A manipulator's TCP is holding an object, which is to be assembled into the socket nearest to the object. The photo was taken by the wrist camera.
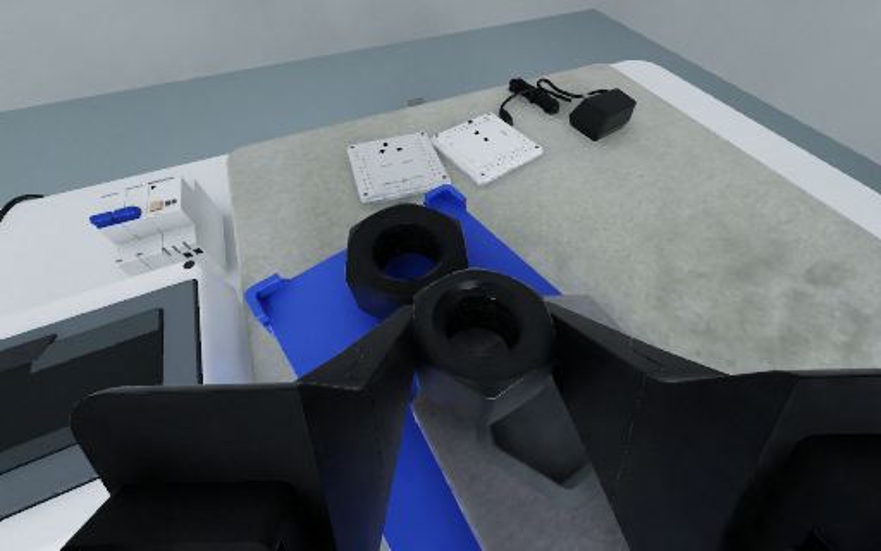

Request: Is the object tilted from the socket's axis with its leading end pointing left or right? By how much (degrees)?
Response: right, 1°

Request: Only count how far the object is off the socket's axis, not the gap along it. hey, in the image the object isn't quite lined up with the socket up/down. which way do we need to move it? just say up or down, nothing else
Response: down

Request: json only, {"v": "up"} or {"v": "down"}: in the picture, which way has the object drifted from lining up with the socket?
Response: {"v": "up"}

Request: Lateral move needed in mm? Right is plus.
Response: 26 mm

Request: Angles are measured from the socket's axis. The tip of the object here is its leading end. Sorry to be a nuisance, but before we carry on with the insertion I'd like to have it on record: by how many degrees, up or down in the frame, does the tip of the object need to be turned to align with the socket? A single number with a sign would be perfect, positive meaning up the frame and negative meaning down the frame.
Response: +9°

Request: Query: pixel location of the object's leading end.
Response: [476, 360]

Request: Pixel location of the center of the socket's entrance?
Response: [552, 402]

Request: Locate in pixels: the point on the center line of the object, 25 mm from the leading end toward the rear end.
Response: [481, 321]

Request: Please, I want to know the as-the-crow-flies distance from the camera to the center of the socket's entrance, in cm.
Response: 12.5 cm

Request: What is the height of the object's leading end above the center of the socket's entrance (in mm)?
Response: 4 mm

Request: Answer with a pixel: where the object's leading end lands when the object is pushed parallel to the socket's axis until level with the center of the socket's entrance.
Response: [475, 363]

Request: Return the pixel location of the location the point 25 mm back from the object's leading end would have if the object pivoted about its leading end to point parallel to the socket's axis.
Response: [484, 332]
